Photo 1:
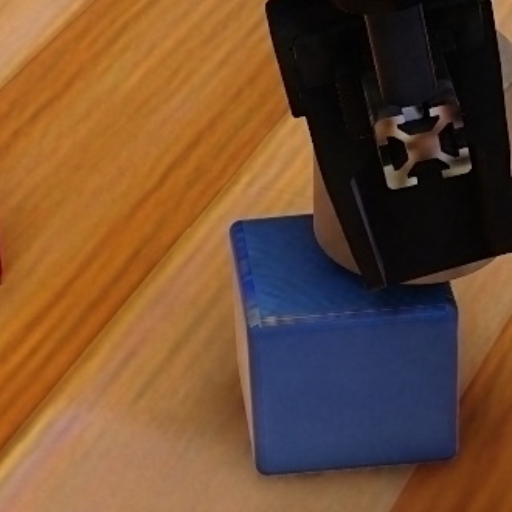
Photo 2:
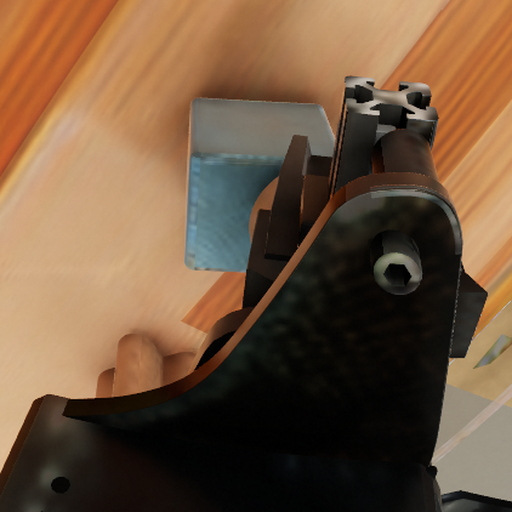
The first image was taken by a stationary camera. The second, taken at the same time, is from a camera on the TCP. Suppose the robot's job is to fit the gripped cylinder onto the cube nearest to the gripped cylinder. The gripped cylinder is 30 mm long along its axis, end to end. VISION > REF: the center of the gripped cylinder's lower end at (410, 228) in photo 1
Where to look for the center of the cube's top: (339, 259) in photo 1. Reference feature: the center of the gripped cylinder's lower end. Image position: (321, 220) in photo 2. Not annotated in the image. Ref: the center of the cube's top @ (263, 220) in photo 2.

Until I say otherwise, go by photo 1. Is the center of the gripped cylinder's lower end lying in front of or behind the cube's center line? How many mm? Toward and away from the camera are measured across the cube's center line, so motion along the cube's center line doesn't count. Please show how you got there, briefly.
Photo 1: leading end at (410, 228), cube at (339, 259)
Photo 2: leading end at (321, 220), cube at (263, 220)
Let g be the gap along the axis, d the offset away from photo 1's camera, and s the offset to the right in photo 1
s ≈ 10.7 mm
In photo 1 it looks 4.4 mm out along the axis: 0.82 g + 0.58 d - 0.01 s = 4.4
In photo 2 it looks 1.6 mm out along the axis: 0.56 g - 0.78 d + 0.28 s = 1.6
Solving: g = 2.8 mm, d = 3.8 mm
=> 3.8 mm behind

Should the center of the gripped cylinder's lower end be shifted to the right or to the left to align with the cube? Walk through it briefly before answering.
Leading end at (410, 228), cube at (339, 259)
Gap along the axis ≈ 2.8 mm
Pushed straight on, it lands at (411, 244)
Its miss has a component of 72.2 px to the right
Scale that way ≈ 6.72 px/mm
Offset = 72.2 / 6.72 = 10.7 mm
=> Left

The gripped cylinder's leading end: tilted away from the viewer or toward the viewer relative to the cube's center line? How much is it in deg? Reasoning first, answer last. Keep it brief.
Leading end at (410, 228)
10 mm back along its center line: (412, 173)
If it were straight, that would be at (410, 172)
The difference has a component of 0.8 px toward the viewer
At about 3.67 px/mm, that's 0.8 / 3.67 = 0.2 mm
Its tail end leans asin(0.2 / 10) = 1° that way, so its leading end points away from the viewer
=> 1° away

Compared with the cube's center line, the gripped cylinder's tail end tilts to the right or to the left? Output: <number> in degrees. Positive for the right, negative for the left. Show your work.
Leading end at (410, 228)
10 mm back along its center line: (412, 173)
If it were straight, that would be at (410, 172)
The difference has a component of 1.9 px to the right
At about 6.88 px/mm, that's 1.9 / 6.88 = 0.3 mm
Its tail end leans asin(0.3 / 10) = 2° that way, so its leading end points to the left
=> +2
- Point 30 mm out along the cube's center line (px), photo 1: (333, 88)
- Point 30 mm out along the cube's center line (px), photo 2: (278, 317)
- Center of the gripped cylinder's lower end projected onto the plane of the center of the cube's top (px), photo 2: (319, 212)
